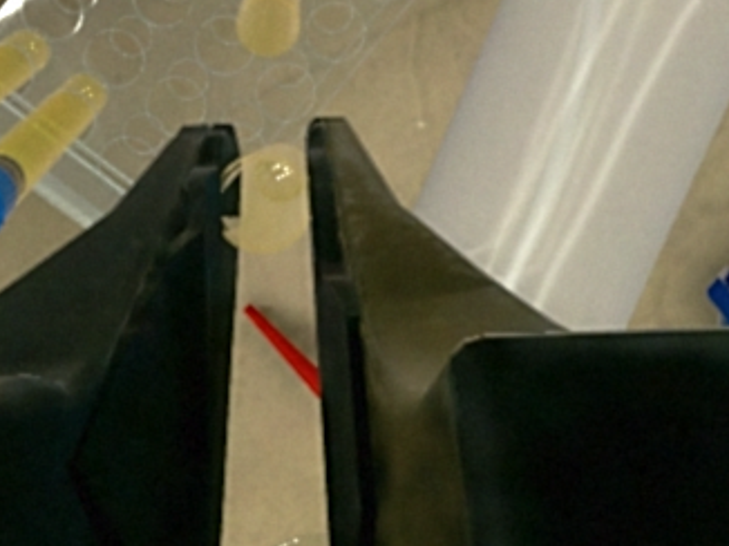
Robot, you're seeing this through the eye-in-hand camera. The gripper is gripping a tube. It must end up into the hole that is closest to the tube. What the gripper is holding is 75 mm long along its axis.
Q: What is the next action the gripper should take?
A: Tilt the tube's back end 16° down in the image, pivoting on its leading end. Shift the tube 2.5 mm up in the image. Then slide it straight in.
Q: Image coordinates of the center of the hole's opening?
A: [285, 93]
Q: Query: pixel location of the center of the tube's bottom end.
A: [281, 173]
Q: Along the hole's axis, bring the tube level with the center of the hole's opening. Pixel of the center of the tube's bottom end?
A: [285, 103]
